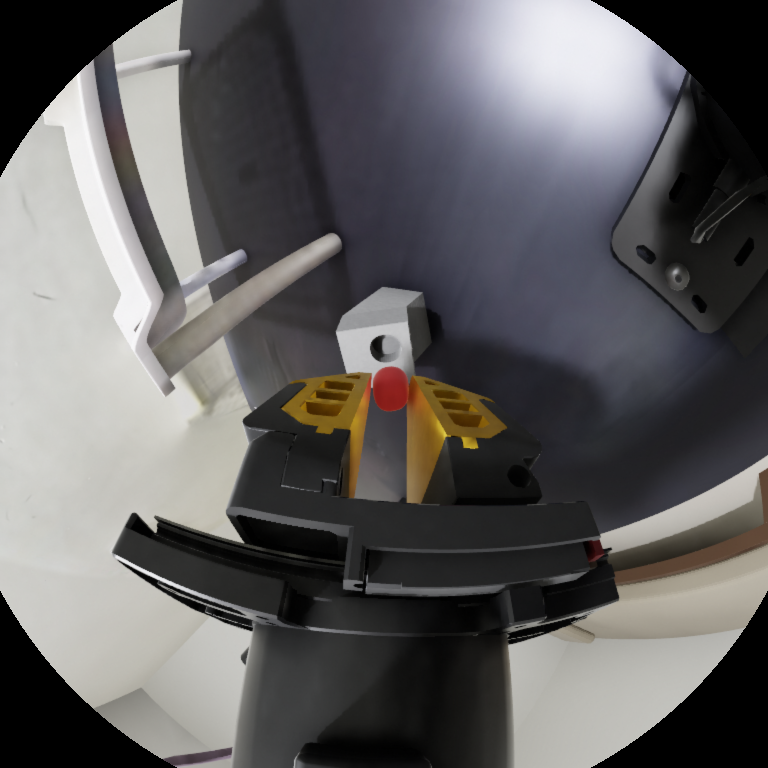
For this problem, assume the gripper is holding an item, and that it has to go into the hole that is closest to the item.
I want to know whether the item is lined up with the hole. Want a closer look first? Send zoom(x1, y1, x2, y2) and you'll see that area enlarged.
zoom(330, 310, 450, 430)
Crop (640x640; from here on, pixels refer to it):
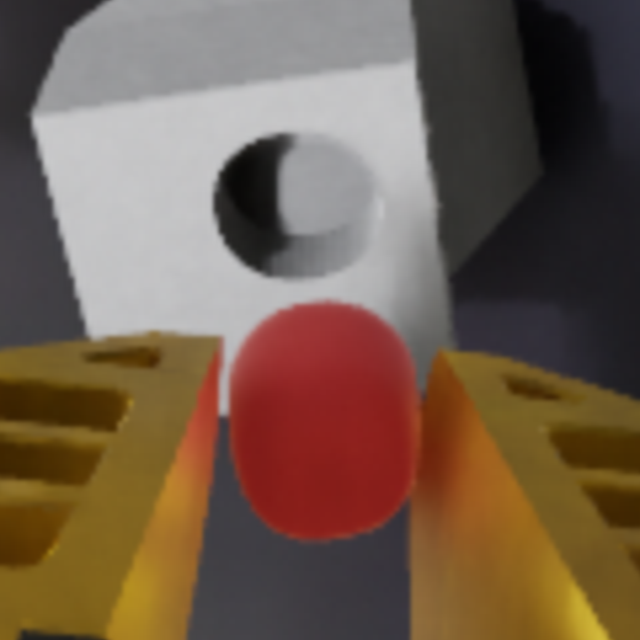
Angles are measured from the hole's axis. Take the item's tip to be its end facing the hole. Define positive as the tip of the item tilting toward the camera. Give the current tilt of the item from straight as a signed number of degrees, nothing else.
-11
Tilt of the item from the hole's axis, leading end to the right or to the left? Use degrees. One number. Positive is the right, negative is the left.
-1
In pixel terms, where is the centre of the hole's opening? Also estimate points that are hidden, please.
(297, 207)
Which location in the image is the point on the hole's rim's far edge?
(295, 282)
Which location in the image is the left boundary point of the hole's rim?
(211, 204)
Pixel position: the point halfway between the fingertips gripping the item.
(325, 417)
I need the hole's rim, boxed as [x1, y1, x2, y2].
[213, 131, 381, 280]
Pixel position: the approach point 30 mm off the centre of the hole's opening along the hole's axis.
(288, 366)
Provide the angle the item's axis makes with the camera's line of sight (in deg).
23
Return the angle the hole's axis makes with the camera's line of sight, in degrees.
28
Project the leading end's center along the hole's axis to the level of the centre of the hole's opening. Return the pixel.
(326, 205)
